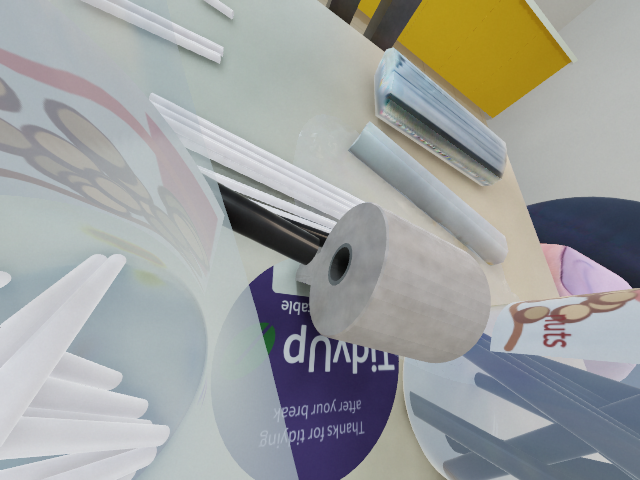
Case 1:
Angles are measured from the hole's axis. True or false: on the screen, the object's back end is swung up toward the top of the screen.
True
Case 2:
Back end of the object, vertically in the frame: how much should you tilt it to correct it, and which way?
5.6°, down
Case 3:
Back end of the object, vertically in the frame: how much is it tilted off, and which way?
5.6°, up
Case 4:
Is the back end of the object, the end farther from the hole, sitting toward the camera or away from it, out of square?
Toward the camera
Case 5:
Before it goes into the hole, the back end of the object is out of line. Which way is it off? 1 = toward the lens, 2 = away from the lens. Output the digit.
1
